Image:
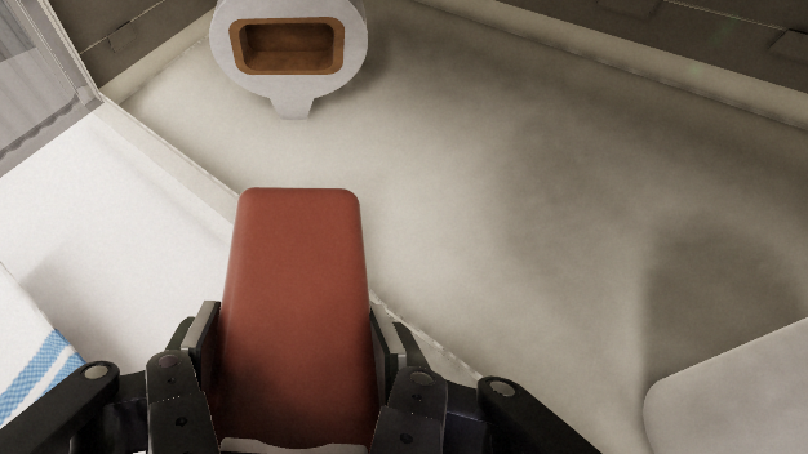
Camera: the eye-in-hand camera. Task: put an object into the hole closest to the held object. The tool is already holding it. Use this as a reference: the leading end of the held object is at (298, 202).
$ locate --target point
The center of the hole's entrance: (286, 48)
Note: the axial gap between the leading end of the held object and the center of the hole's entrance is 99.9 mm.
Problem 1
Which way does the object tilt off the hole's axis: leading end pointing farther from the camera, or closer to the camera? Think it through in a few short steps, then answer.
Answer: Leading end at (298, 202)
50 mm back along its center line: (295, 313)
If it were straight, that would be at (292, 317)
The difference has a component of 3.5 px closer to the camera
At about 0.71 px/mm, that's 3.5 / 0.71 = 4.9 mm
Its rear end leans asin(4.9 / 50) = 6° that way, so its leading end points farther from the camera
Final answer: farther
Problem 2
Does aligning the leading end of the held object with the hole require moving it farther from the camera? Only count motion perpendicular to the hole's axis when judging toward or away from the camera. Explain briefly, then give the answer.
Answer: Leading end at (298, 202), hole at (286, 48)
Gap along the axis ≈ 99.9 mm
Pushed straight in, it lands at (306, 61)
Its miss has a component of 11.8 px farther from the camera
Scale that way ≈ 1.2 px/mm
Offset = 11.8 / 1.2 = 9.8 mm
Final answer: no
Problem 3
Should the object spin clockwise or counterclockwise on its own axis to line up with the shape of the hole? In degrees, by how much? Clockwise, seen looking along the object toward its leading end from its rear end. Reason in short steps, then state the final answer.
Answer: Across its leading end, its midline runs from (248, 201) to (349, 203)
Matched to the hole, that would run from (248, 202) to (349, 203)
So it's rolled about 1° clockwise
Final answer: counterclockwise, 1 deg
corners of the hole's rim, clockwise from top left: (236, 24), (334, 22), (333, 70), (245, 70)
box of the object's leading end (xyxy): [245, 184, 351, 220]
